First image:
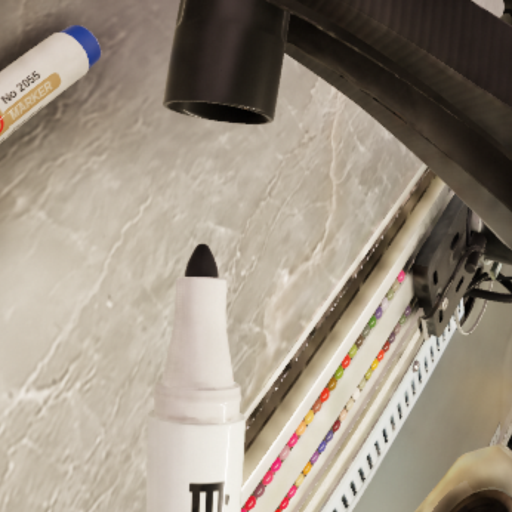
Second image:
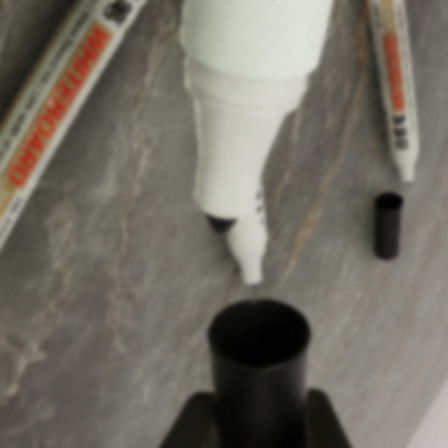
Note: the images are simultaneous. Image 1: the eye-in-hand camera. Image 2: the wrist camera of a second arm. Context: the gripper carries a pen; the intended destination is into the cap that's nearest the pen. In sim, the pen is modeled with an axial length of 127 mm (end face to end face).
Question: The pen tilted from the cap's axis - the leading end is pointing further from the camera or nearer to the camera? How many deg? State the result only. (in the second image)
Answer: 7° further

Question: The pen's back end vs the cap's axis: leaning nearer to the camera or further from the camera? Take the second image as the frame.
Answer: nearer

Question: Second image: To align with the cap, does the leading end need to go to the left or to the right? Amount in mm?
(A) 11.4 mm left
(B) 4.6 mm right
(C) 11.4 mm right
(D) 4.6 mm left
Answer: B

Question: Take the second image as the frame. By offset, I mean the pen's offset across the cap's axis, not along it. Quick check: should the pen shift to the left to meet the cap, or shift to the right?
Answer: It should shift to the right.

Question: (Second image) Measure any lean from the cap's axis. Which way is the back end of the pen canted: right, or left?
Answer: It's canted right.

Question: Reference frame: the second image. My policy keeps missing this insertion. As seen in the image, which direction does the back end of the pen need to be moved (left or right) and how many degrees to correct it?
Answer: Left, 10 degrees

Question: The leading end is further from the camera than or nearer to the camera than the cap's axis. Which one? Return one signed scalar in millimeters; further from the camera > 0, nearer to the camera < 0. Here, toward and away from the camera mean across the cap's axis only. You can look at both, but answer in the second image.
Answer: -0.6

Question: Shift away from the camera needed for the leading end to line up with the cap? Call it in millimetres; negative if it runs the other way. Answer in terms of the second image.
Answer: 0.6
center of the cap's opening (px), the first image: (217, 112)
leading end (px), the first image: (202, 243)
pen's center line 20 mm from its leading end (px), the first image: (197, 388)
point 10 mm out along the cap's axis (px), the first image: (206, 188)
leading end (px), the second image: (219, 231)
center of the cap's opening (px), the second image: (259, 331)
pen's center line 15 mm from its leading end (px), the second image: (237, 124)
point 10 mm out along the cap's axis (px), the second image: (258, 275)
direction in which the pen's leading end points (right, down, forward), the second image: [-0.15, 0.85, 0.50]
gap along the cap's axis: 17.4 mm
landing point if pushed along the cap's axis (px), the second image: (225, 335)
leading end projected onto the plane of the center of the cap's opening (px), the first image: (222, 119)

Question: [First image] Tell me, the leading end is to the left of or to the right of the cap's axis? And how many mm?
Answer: 0.6 mm right

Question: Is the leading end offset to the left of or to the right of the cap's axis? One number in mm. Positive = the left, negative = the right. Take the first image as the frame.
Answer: -0.6

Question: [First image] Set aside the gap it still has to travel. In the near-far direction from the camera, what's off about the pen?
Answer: It's too far from the camera.

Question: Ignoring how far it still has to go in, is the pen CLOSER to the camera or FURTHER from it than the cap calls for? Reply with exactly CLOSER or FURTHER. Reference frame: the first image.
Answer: FURTHER
